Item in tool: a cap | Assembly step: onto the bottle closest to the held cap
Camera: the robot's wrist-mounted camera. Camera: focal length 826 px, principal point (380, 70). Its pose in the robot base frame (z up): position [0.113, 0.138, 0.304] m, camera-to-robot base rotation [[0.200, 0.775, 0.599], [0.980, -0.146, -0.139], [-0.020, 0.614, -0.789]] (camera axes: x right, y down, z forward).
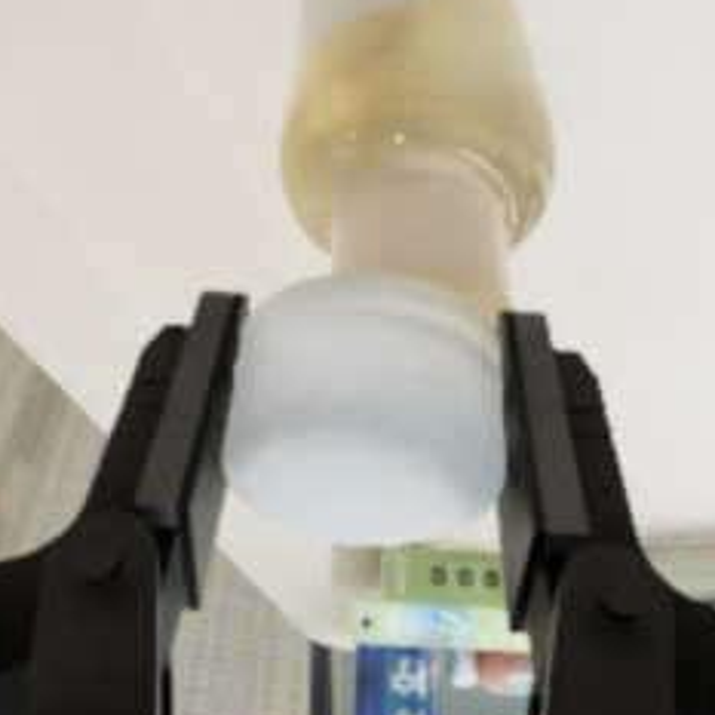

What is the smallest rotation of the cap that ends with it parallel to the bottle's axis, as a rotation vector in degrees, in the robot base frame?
[-1, 0, 0]

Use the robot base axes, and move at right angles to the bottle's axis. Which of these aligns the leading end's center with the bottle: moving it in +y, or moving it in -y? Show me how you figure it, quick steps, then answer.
Move right ≈ 8.6 mm, along [0.19, 0.98, 0.00]
Move away from the camera ≈ 16.7 mm, along [0.98, -0.19, 0.00]
y: 8.6 × 0.98 + 16.7 × -0.19 = 5.3 mm
Answer: +y

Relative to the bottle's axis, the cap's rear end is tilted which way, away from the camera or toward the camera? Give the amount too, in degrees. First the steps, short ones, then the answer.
Leading end at (369, 353)
20 mm back along its center line: (362, 483)
If it were straight, that would be at (365, 482)
The difference has a component of 0.6 px away from the camera
At about 3.51 px/mm, that's 0.6 / 3.51 = 0.2 mm
Its rear end leans asin(0.2 / 20) = 1° that way, so its leading end points toward the camera
Answer: Away, 1°

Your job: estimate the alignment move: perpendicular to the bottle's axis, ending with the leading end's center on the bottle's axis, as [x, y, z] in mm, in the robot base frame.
[18.0, 5.2, 0.0]

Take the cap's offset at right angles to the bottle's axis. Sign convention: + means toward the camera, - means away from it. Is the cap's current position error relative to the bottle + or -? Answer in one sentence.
The error is +.

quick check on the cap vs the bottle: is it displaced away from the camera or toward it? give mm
toward the camera, 16.7 mm

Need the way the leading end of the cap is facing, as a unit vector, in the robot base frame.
[-0.01, 0.02, -1.00]

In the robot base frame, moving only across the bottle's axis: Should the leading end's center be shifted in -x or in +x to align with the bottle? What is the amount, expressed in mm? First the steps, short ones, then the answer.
Move right ≈ 8.6 mm, along [0.19, 0.98, 0.00]
Move away from the camera ≈ 16.7 mm, along [0.98, -0.19, 0.00]
x: 8.6 × 0.19 + 16.7 × 0.98 = 18.0 mm
Answer: +x, 18.0 mm
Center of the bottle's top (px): (420, 327)
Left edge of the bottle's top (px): (324, 326)
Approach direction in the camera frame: [0.02, -0.61, 0.79]
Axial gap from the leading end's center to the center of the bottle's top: 16.5 mm
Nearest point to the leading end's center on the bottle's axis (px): (421, 411)
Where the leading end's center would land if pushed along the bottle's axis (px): (372, 269)
